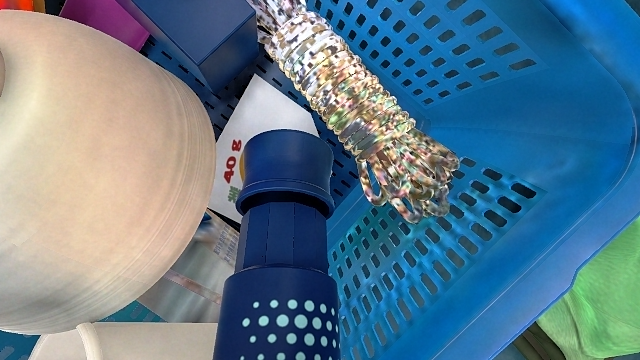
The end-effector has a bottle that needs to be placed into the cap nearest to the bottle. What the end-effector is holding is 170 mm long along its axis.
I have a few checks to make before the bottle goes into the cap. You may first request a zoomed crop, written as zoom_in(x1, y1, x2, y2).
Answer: zoom_in(180, 70, 470, 360)
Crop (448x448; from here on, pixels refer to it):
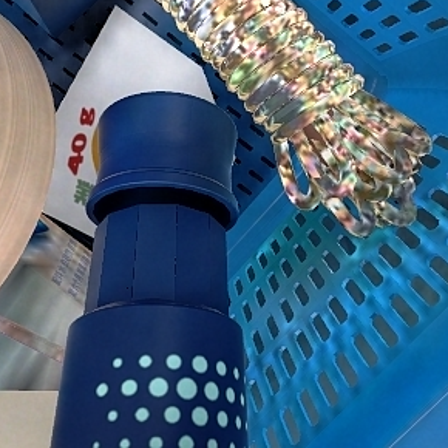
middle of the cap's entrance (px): (162, 217)
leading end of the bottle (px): (161, 237)
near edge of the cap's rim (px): (164, 186)
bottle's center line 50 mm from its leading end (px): (153, 407)
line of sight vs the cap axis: 67 degrees
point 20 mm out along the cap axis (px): (158, 279)
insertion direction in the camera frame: [0.01, -0.88, 0.48]
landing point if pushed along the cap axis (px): (162, 223)
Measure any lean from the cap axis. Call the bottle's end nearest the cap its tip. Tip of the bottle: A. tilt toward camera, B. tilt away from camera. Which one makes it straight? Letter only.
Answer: A
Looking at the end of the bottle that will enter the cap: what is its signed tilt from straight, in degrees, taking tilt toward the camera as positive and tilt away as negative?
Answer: -7°
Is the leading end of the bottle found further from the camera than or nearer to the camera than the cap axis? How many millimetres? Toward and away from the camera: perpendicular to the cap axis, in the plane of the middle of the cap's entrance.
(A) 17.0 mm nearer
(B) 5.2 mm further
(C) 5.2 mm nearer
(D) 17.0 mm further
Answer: B
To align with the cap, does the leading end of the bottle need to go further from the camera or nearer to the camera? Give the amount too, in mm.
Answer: nearer, 5.2 mm
